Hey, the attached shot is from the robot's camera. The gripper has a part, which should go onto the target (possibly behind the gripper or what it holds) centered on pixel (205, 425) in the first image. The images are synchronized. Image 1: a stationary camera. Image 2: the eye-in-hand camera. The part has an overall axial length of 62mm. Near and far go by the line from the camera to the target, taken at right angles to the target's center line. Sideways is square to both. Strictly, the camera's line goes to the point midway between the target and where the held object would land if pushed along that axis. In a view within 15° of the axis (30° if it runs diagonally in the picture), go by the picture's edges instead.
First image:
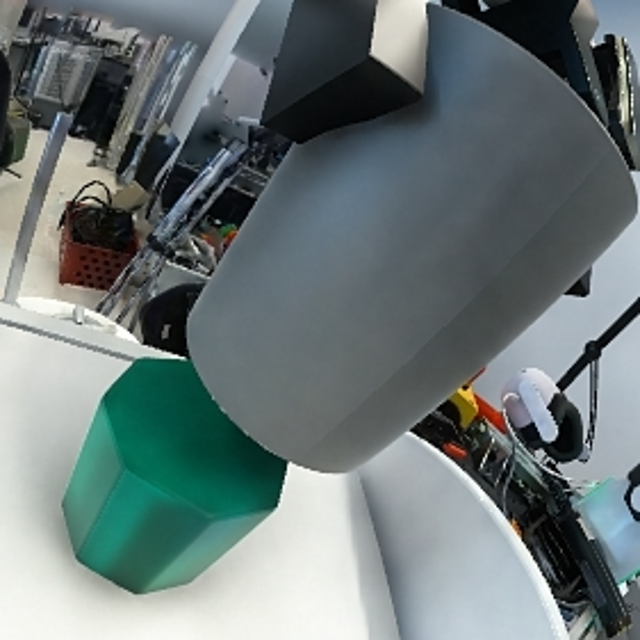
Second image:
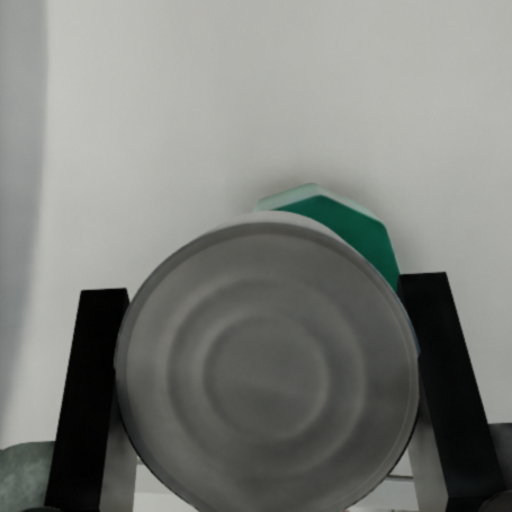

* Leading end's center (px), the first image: (288,374)
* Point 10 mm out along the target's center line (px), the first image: (229,390)
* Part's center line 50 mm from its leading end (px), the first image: (474,159)
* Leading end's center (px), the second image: (271,310)
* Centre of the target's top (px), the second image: (315,283)
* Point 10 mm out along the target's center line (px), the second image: (317,292)
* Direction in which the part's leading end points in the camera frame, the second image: [0.07, -0.07, 1.00]
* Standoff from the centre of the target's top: 0.015 m
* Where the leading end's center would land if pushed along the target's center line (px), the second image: (271,296)
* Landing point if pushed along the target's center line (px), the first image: (248,425)
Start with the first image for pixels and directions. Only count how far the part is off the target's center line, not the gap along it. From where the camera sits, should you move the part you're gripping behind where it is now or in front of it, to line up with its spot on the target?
In front
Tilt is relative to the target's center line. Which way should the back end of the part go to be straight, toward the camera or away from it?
Away from the camera, by 3.1°.
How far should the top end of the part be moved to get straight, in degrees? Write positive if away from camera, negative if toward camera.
+3.1°
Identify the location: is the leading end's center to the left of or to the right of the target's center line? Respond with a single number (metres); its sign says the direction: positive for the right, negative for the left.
0.007
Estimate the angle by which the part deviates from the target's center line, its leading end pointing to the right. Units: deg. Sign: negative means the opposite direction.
-3.0
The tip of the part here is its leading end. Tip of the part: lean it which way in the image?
Right
